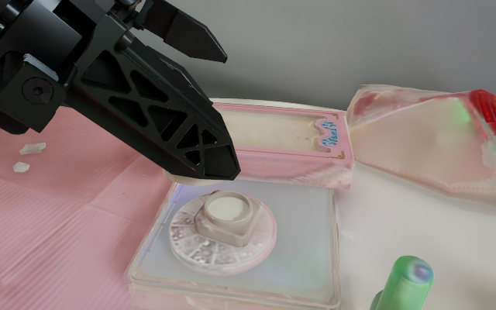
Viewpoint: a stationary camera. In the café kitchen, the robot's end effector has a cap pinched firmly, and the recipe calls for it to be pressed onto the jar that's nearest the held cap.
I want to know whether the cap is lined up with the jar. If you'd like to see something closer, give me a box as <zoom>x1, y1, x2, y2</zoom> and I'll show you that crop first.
<zoom>140, 110, 340, 310</zoom>
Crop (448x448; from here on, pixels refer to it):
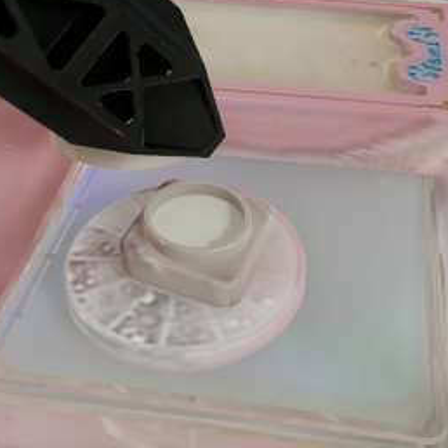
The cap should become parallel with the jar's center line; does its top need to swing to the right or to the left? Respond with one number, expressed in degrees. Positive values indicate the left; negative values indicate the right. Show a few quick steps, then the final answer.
Lower end at (125, 135)
10 mm back along its center line: (126, 90)
If it were straight, that would be at (122, 94)
The difference has a component of 3.6 px to the right
At about 5.08 px/mm, that's 3.6 / 5.08 = 0.7 mm
Its top leans asin(0.7 / 10) = 4° that way, so its lower end points to the left
Answer: +4
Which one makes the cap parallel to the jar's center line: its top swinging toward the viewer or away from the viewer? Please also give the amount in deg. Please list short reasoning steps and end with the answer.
If it were straight, the cap would be seen about 54° from end-on
It's seen about 65° from end-on
Its top leans 65 - 54 = 11° away from the viewer, so its lower end points toward the viewer
Answer: 11° toward
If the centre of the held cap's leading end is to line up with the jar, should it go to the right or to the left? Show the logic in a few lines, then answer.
Lower end at (125, 135), jar at (197, 213)
Gap along the axis ≈ 30.5 mm
Pushed straight on, it lands at (133, 244)
Its miss has a component of 65.4 px to the left
Scale that way ≈ 4.37 px/mm
Offset = 65.4 / 4.37 = 15.0 mm
Answer: right
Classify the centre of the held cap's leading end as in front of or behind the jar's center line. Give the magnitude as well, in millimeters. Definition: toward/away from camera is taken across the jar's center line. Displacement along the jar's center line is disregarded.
9.3 mm in front
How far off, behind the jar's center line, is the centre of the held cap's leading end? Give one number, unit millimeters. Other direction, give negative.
-9.3
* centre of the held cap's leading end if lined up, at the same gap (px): (196, 106)
